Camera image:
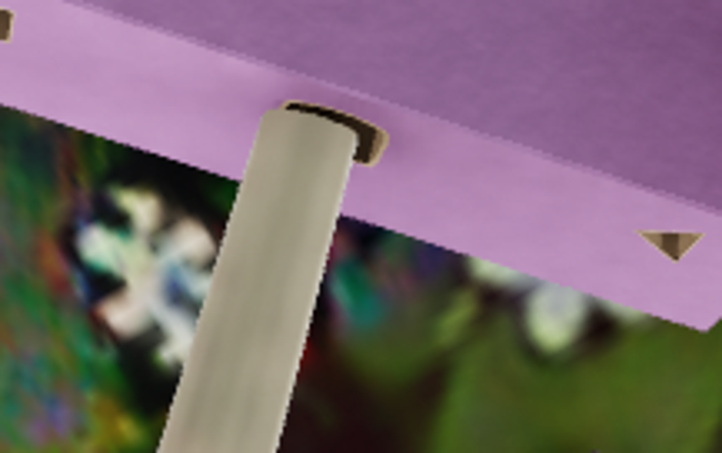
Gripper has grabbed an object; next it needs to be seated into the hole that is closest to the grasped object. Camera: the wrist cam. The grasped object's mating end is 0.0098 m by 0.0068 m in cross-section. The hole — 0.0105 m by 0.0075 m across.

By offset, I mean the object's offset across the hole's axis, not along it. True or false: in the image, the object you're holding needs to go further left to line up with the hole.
False
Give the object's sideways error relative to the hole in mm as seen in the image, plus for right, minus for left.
-2.1 mm
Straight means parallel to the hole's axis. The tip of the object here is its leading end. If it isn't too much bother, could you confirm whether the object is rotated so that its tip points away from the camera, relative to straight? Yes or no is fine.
Yes
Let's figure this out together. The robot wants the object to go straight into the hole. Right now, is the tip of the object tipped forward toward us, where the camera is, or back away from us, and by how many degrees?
Back away from us, 11 degrees.
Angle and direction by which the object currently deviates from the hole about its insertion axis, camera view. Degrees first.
6° counterclockwise
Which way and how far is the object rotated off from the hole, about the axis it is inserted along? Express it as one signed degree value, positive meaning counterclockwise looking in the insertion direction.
+6°
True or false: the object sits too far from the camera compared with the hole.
False
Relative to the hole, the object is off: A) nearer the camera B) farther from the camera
A
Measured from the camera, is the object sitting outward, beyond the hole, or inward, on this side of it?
Inward
